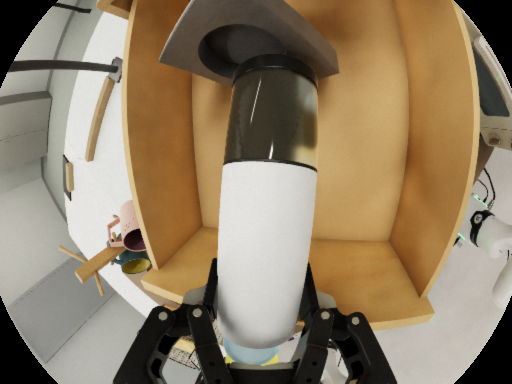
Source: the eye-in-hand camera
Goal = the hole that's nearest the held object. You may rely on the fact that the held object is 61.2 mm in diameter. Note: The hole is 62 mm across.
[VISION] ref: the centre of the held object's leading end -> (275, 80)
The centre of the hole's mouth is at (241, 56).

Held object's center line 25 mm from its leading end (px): (273, 109)
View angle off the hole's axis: 47.7°
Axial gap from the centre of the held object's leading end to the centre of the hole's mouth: 10.5 mm
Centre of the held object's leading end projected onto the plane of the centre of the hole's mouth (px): (276, 70)

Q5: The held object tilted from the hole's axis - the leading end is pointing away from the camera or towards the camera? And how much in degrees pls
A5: 0.3° towards

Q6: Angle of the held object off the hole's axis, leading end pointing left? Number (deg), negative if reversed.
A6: 0.3

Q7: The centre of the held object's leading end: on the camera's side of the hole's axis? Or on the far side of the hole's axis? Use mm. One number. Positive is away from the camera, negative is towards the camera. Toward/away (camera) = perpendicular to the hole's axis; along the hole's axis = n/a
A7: 12.3
